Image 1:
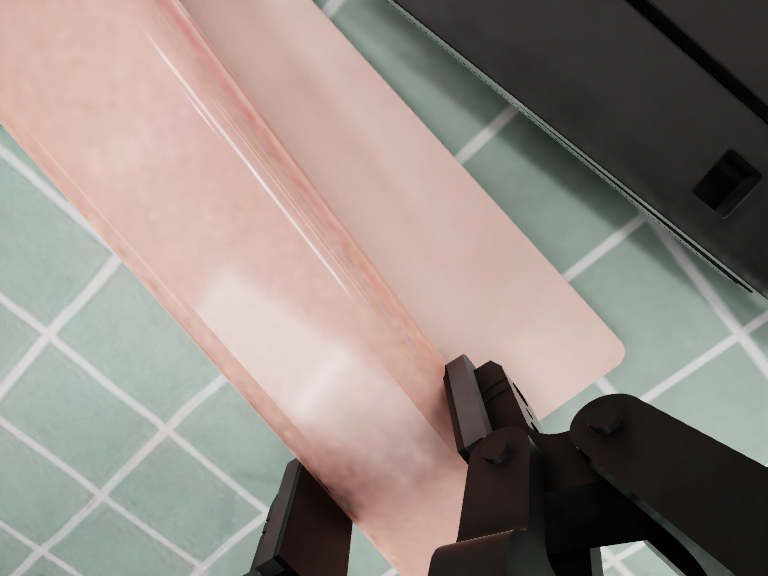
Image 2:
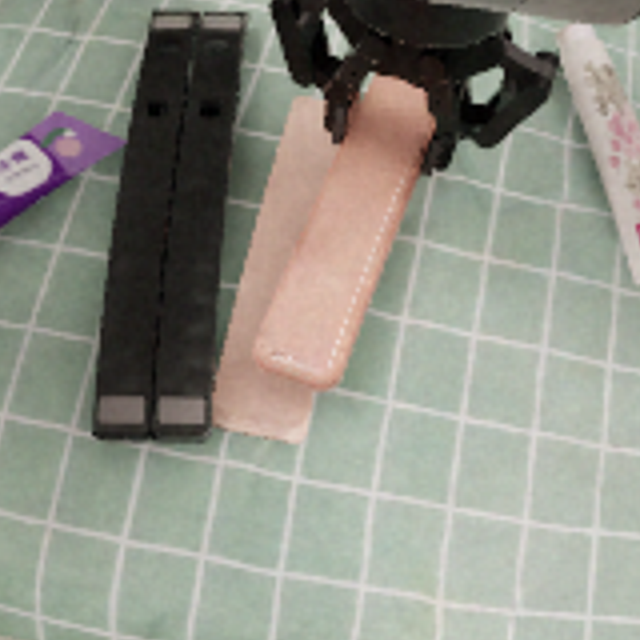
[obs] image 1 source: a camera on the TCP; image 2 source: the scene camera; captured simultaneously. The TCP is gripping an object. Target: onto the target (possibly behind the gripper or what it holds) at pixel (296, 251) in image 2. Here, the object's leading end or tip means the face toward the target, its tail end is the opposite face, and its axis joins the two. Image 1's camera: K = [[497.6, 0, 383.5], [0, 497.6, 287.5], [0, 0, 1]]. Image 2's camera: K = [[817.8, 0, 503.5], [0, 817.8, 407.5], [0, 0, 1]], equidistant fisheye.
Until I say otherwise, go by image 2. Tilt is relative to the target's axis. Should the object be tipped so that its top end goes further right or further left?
right
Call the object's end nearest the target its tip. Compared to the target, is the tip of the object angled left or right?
Right.
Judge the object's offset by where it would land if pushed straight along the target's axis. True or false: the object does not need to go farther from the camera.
True
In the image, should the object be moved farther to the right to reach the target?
No
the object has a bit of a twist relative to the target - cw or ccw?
cw
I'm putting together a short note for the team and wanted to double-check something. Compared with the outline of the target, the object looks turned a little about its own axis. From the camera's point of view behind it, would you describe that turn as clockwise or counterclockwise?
Clockwise
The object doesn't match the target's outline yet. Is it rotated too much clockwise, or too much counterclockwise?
It's rotated too much clockwise.
